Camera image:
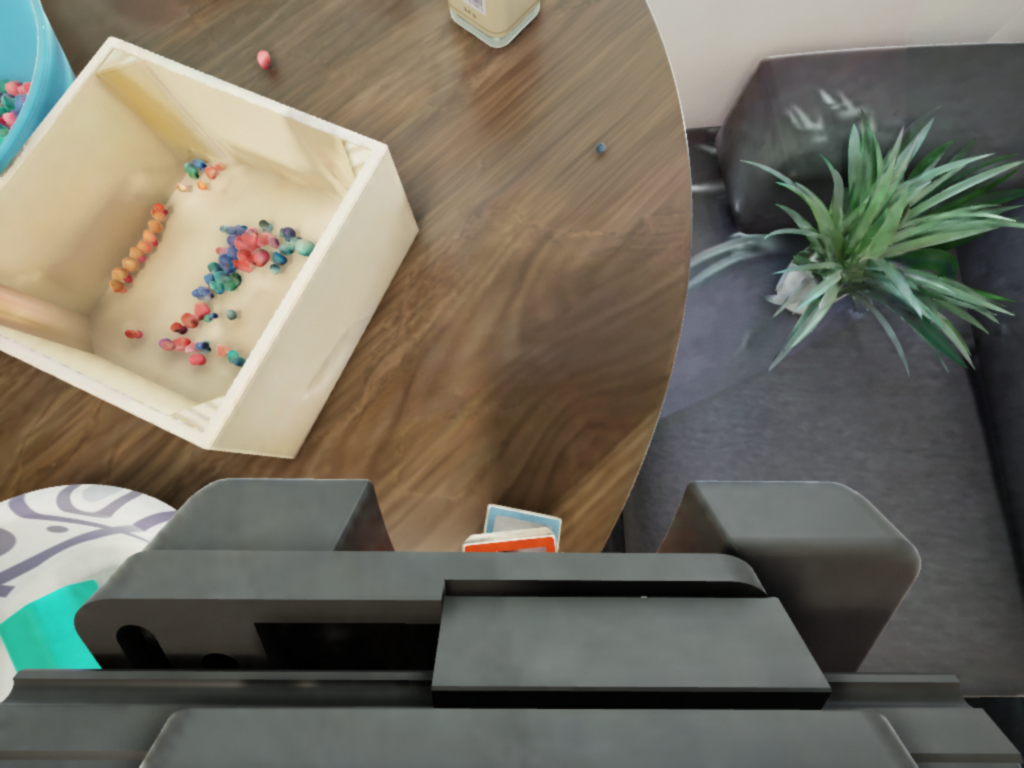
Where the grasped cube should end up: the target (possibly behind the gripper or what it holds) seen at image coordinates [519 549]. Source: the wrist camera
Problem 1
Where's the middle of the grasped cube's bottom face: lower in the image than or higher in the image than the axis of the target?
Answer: lower
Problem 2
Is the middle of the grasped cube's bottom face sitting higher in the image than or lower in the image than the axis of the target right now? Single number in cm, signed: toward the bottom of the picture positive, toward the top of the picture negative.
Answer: 0.72
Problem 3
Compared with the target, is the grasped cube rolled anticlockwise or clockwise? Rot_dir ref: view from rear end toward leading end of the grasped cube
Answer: anticlockwise
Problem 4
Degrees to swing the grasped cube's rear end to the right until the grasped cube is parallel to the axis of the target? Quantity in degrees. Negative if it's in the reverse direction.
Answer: -0.6
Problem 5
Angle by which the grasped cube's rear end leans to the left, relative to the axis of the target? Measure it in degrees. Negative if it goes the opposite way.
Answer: -0.6
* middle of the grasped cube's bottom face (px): (513, 573)
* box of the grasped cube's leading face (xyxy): [469, 525, 558, 622]
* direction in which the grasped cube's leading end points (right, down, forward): [0.00, 0.19, 0.98]
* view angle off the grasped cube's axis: 11.6°
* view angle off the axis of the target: 7.7°
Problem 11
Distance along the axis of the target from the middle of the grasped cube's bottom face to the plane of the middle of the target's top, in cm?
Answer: Unclear from nearly end-on: about 0.10 to 2.00 cm. A look from the side would settle it.
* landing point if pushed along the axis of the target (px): (513, 569)
